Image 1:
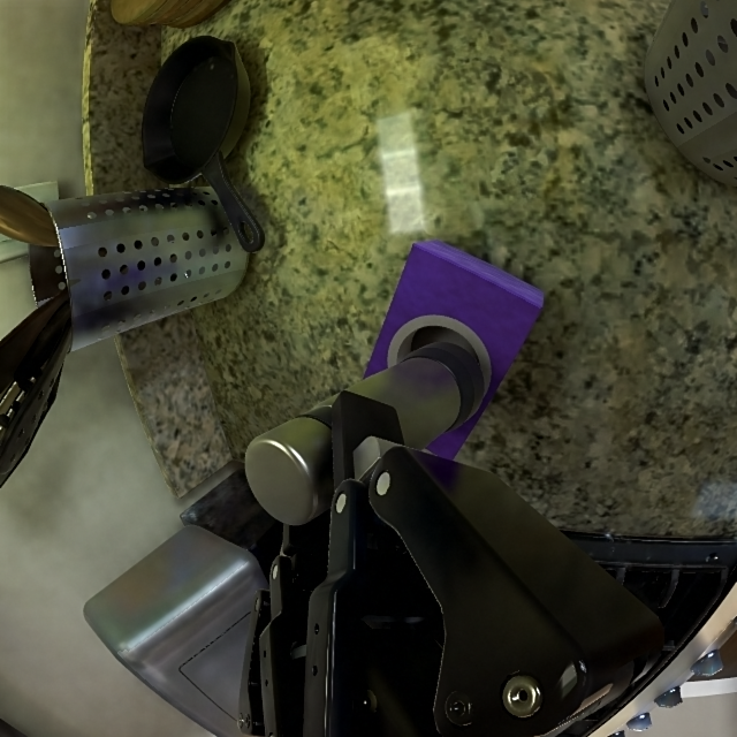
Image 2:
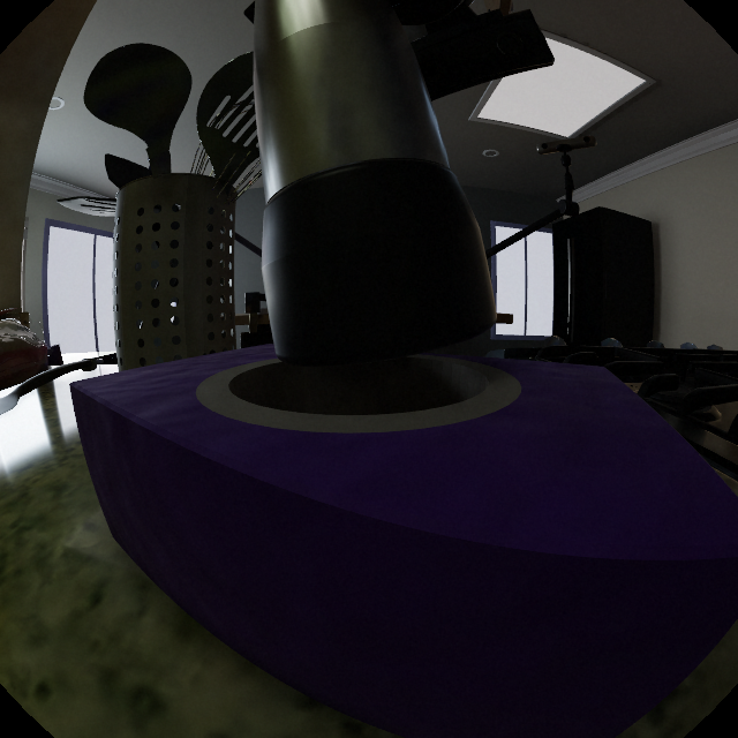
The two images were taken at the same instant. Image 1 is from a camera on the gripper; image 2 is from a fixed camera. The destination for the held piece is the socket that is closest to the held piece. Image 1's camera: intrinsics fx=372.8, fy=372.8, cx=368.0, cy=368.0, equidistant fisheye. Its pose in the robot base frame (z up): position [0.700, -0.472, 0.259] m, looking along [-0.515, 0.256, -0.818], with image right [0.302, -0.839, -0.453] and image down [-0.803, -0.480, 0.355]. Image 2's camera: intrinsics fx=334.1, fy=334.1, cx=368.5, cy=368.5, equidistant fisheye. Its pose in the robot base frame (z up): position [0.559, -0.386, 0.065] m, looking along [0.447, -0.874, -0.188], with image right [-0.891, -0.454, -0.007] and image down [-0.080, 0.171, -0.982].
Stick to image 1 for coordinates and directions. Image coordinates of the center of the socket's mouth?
x=437, y=368

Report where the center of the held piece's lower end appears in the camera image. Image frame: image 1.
x=444, y=383

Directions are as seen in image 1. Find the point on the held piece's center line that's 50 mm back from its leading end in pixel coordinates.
x=409, y=405

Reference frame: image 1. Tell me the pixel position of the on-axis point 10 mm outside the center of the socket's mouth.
x=432, y=374

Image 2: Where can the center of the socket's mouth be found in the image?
x=358, y=374

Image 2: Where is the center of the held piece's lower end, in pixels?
x=386, y=335

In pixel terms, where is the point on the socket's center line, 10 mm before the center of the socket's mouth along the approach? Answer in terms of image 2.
x=357, y=328

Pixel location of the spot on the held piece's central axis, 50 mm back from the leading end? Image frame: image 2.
x=348, y=134

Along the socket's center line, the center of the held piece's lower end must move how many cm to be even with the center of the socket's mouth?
0.8 cm

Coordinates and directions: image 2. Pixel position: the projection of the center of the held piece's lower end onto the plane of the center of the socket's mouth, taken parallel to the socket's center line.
x=386, y=368

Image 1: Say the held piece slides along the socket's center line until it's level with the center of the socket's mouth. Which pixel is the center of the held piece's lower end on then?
x=448, y=378

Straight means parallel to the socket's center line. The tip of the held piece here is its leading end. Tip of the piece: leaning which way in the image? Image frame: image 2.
Right

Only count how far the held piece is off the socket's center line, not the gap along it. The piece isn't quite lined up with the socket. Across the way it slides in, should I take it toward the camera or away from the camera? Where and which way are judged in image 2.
toward

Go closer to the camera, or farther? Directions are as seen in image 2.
Closer.

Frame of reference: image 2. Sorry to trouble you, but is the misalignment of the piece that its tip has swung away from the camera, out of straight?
Yes

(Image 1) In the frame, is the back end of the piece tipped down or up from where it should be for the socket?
up

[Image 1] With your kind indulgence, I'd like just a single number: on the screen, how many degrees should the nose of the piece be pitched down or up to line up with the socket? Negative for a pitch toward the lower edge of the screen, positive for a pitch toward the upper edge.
+9°
